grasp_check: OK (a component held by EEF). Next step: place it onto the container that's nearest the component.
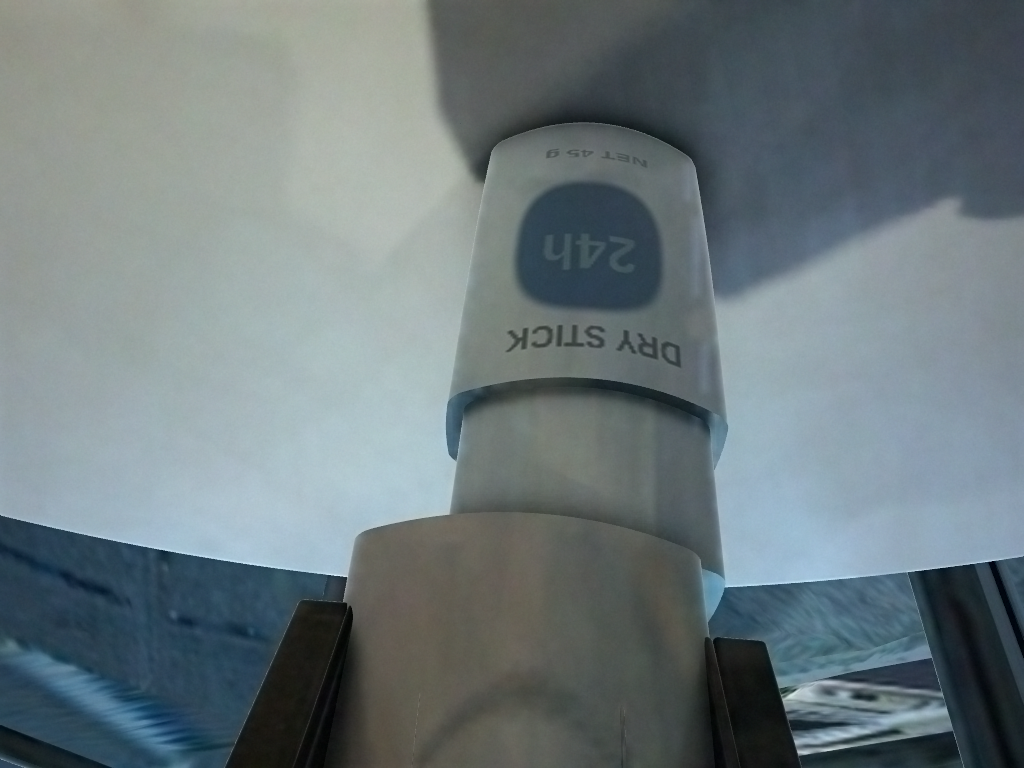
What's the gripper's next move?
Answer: Move the component 7.6 mm right and 7.9 mm farther from the camera. Then slide it straight on.
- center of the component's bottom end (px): x=525, y=574
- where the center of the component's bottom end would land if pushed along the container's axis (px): x=526, y=559
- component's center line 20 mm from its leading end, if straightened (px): x=513, y=725
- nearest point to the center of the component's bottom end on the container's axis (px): x=579, y=606
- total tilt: 1°
